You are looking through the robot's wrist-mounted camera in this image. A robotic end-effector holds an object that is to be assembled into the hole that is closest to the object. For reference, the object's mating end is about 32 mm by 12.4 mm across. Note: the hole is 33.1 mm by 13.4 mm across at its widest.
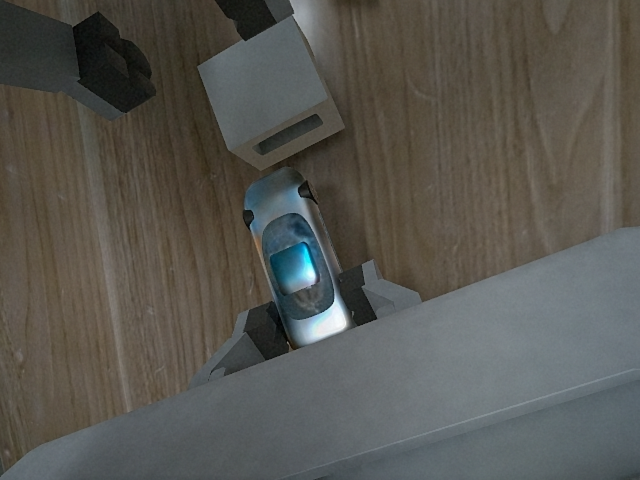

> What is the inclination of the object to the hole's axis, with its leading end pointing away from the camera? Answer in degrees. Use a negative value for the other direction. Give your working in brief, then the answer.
If it were straight, the object would be seen about 68° from end-on
It's seen about 67° from end-on
Its tail end leans 68 - 67 = 1° nearer to the camera, so its leading end points further from the camera
Answer: 1

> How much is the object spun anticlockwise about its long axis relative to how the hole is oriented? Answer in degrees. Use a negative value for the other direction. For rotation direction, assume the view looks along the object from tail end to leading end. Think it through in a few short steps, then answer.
Across its leading end, its midline runs from (248,184) to (289,164)
Matched to the hole, that would run from (248,184) to (289,164)
So it's rolled about 0°
Answer: 0

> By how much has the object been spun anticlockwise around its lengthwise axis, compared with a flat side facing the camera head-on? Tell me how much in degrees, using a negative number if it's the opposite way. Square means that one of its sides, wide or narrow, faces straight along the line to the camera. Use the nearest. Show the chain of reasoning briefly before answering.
Across its leading end, its midline runs from (248,184) to (289,164)
Square to the camera, that would run from (246,182) to (291,166)
So it's rolled about 16° anticlockwise
Answer: 16

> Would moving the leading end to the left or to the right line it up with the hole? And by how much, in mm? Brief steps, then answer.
Leading end at (268,174), hole at (287,135)
Gap along the axis ≈ 15.6 mm
Pushed straight in, it lands at (256,143)
Its miss has a component of 31.6 px to the left
Scale that way ≈ 2.25 px/mm
Offset = 31.6 / 2.25 = 14.0 mm
Answer: Right, 14.0 mm

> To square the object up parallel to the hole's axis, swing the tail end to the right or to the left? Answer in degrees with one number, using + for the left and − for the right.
-1

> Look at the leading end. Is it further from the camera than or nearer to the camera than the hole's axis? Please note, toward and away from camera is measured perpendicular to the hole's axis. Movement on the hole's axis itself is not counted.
Nearer

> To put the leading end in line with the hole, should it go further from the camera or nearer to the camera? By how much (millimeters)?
Further, 3.5 mm

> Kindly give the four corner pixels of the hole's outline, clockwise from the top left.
(249,147), (316,112), (324,123), (261,156)

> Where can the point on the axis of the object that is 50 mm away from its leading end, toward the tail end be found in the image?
(307,282)

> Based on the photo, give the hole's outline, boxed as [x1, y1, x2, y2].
[249, 112, 324, 156]

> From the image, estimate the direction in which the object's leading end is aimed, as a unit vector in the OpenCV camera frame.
[-0.34, -0.91, 0.21]

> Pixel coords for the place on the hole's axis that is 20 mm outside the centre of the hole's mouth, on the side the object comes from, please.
(303,174)

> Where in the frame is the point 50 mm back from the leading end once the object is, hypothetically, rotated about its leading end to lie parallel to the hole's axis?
(310,281)
